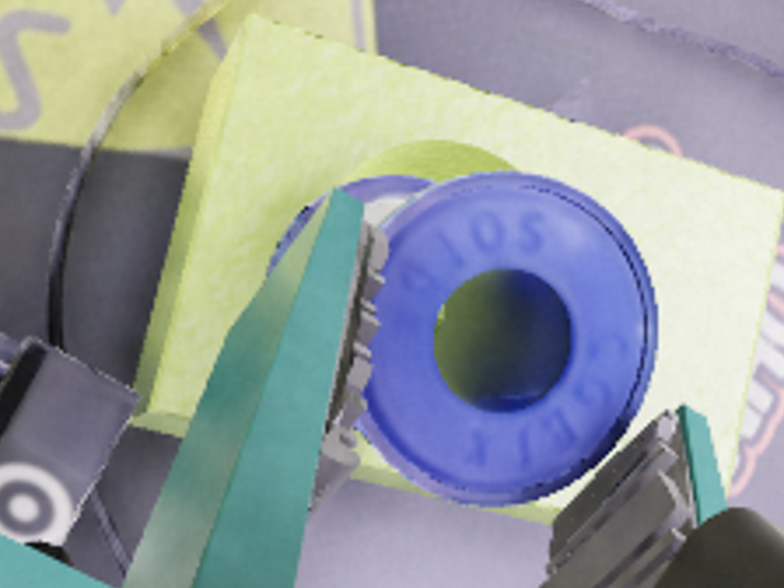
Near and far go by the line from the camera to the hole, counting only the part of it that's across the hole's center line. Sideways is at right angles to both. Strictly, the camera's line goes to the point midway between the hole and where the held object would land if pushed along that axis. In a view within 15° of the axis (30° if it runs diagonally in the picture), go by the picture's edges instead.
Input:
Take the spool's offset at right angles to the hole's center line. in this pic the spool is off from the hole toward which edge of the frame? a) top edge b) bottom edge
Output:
b
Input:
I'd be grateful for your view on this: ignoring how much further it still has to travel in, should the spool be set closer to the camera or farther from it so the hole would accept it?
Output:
farther
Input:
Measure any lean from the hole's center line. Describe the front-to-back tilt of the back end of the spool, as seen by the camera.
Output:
Leaning toward the camera
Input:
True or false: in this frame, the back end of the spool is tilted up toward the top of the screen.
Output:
False
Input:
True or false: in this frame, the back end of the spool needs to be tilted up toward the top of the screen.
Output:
True
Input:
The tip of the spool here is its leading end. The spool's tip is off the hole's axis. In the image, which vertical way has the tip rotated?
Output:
Up
